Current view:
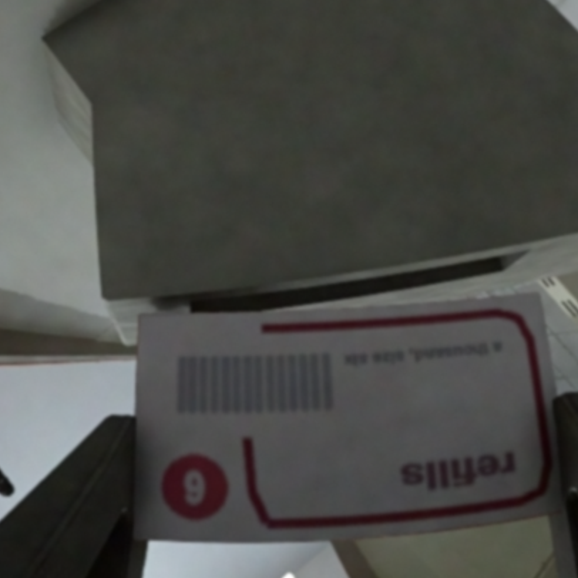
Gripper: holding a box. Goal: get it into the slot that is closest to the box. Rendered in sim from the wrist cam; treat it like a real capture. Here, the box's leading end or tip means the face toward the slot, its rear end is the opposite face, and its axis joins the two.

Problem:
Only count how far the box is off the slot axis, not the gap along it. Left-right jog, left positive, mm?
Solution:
-5.6 mm
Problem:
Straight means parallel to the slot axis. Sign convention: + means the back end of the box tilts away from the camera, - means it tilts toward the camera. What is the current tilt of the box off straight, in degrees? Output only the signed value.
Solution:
-4.9
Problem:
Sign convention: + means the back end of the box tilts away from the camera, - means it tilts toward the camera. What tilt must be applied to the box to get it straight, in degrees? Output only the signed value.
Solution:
+4.9
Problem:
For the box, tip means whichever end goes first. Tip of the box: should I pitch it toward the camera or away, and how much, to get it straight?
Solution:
Toward, 4.9°
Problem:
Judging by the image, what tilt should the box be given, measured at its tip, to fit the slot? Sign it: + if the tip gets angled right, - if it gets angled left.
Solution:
-8.0°
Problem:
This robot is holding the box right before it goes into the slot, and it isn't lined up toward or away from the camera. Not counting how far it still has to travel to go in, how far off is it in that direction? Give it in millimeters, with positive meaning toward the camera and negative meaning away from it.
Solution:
+12.8 mm
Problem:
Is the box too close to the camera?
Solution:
Yes.
